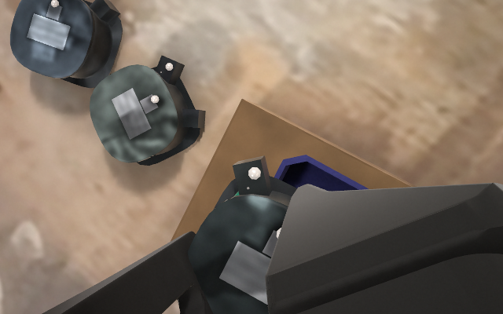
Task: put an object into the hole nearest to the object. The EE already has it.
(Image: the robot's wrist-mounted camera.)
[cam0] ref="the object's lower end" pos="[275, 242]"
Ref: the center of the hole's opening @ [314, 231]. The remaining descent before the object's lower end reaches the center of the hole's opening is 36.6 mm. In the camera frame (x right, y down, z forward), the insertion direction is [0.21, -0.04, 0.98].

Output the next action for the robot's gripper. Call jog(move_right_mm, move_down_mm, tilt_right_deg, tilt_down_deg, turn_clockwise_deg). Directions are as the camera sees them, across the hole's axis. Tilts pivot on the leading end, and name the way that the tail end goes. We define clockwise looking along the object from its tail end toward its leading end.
jog(7.1, 4.0, -4, -4, 0)
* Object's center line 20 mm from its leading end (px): [266, 269]
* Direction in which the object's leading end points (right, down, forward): [0.15, -0.11, 0.98]
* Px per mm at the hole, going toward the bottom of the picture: 3.0
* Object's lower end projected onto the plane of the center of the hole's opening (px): [293, 218]
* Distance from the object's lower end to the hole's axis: 8.2 mm
